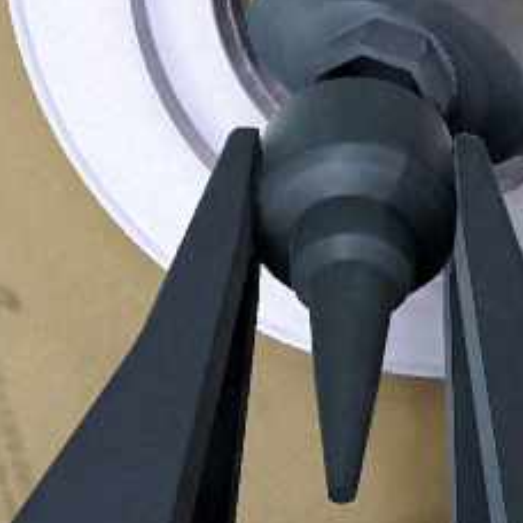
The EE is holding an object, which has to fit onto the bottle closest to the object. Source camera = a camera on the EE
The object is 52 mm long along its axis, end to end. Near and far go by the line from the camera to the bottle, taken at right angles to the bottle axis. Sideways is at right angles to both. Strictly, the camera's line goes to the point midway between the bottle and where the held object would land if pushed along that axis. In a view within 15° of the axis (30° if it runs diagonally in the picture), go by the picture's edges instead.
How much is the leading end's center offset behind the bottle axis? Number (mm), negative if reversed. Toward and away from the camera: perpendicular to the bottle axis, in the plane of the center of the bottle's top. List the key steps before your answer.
Leading end at [357, 158], bottle at [368, 117]
Gap along the axis ≈ 4.2 mm
Pushed straight on, it lands at [362, 146]
Its miss has a component of 28.5 px away from the viewer
Scale that way ≈ 6.67 px/mm
Offset = 28.5 / 6.67 = 4.3 mm
So: 4.3
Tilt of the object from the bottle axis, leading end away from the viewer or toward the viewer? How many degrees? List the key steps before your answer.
Leading end at [357, 158]
50 mm back along its center line: [343, 476]
If it were straight, that would be at [256, 377]
The difference has a component of 67.9 px away from the viewer
At about 9.08 px/mm, that's 67.9 / 9.08 = 7.5 mm
Its tail end leans asin(7.5 / 50) = 9° that way, so its leading end points toward the viewer
So: Toward, 9°
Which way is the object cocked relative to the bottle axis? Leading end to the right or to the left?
Left
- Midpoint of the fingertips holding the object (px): [357, 151]
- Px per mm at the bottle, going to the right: 7.3
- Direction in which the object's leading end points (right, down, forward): [-0.02, -0.54, 0.84]
